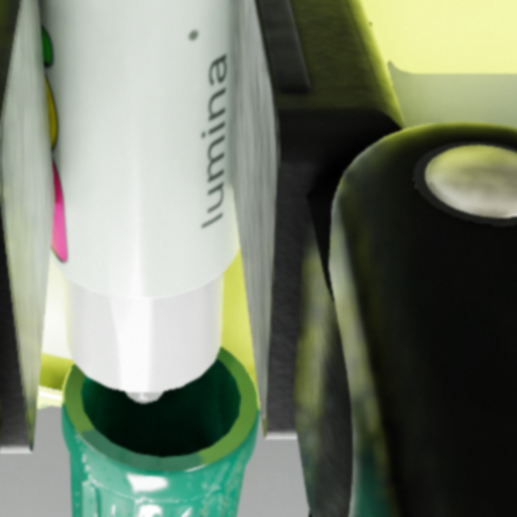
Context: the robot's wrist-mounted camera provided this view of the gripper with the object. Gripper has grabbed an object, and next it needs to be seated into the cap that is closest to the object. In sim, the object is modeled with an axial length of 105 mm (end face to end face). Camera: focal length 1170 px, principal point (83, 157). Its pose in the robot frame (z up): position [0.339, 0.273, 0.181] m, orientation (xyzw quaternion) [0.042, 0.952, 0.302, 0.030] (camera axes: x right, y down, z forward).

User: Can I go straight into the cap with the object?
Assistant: Not yet. Swing the object's rear end 3.3° to the right, pivoting on its leading end. Shift the object 1.4 mm to the right and 1.7 mm away from the viewer. Then guide it straight in.
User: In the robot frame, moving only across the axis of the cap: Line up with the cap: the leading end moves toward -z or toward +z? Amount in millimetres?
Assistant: -z, 1.6 mm
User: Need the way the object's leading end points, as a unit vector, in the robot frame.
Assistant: [0.05, 1.00, 0.00]
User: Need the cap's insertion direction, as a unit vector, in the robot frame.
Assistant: [0.11, 0.99, 0.00]
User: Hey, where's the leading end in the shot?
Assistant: (145, 396)
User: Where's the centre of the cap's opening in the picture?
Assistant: (160, 394)
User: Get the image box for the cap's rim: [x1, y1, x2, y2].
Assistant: [81, 339, 240, 455]
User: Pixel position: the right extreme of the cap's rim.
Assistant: (241, 400)
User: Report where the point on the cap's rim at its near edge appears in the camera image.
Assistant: (157, 457)
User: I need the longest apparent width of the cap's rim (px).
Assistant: 159 px
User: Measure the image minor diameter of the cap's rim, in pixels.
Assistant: 116 px
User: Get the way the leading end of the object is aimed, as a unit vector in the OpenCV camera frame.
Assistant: [0.05, 0.82, 0.57]
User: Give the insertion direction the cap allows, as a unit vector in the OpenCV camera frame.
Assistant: [-0.01, 0.82, 0.58]
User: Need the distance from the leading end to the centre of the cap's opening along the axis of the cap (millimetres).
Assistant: 1.5 mm
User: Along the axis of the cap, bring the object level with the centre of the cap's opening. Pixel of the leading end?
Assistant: (144, 407)
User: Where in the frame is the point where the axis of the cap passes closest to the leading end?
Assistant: (161, 383)
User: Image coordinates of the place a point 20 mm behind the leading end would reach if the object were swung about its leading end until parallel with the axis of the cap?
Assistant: (154, 225)
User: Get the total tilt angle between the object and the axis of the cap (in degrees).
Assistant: 3.3°
